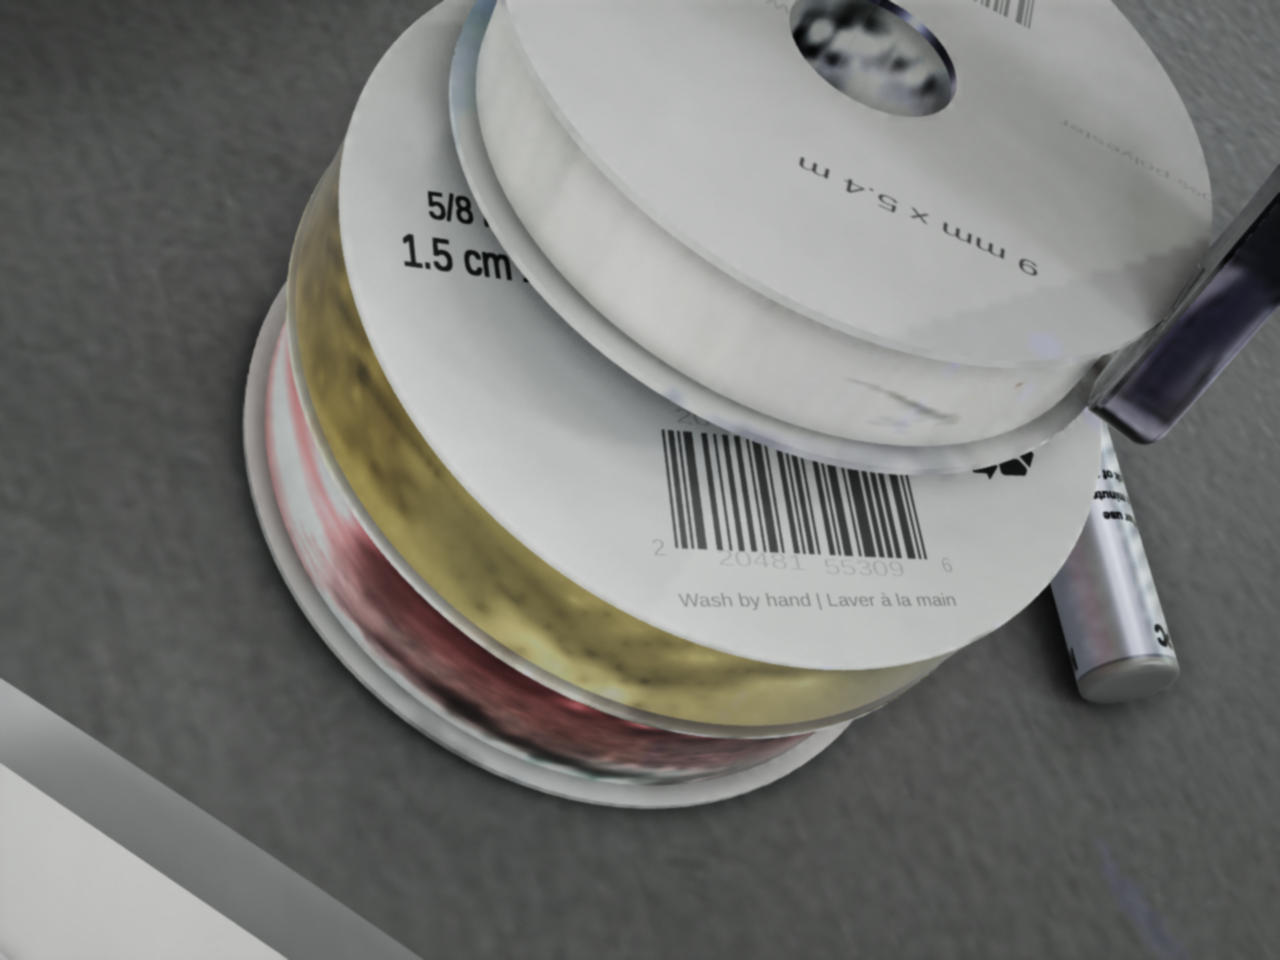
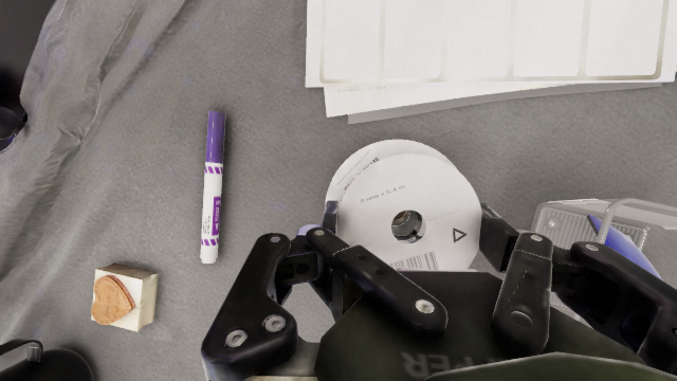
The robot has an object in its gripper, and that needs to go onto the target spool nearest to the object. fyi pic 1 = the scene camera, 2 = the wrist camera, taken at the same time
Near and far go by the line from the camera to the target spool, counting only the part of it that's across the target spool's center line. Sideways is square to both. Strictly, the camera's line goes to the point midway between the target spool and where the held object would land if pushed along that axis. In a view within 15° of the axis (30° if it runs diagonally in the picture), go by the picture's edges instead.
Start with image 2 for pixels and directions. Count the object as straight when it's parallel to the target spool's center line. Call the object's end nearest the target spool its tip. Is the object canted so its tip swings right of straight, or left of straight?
Left
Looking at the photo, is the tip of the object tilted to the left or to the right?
To the left.
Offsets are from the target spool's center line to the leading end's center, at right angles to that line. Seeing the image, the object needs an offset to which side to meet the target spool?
The left
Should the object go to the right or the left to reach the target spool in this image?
The left
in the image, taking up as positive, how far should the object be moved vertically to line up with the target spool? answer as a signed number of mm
+4 mm
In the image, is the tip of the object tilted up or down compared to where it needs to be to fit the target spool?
up
